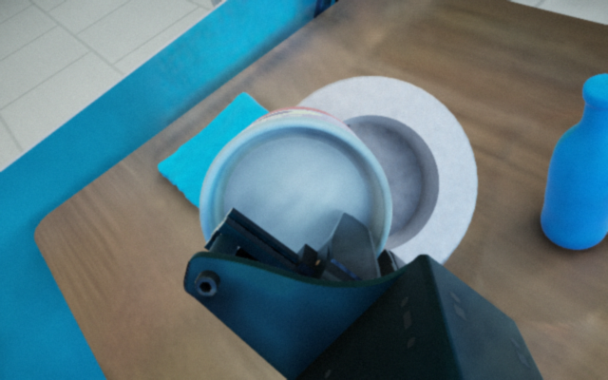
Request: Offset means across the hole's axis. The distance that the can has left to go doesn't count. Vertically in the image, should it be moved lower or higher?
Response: Lower
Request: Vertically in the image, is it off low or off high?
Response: High
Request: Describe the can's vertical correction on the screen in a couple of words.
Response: Move it down
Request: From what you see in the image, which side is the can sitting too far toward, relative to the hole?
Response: The left
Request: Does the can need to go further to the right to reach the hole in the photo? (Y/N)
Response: Y
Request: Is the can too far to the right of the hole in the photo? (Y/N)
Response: N
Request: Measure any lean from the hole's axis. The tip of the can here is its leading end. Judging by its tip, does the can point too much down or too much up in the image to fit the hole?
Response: up
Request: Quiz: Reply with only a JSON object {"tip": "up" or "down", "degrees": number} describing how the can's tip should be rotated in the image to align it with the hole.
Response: {"tip": "down", "degrees": 14}
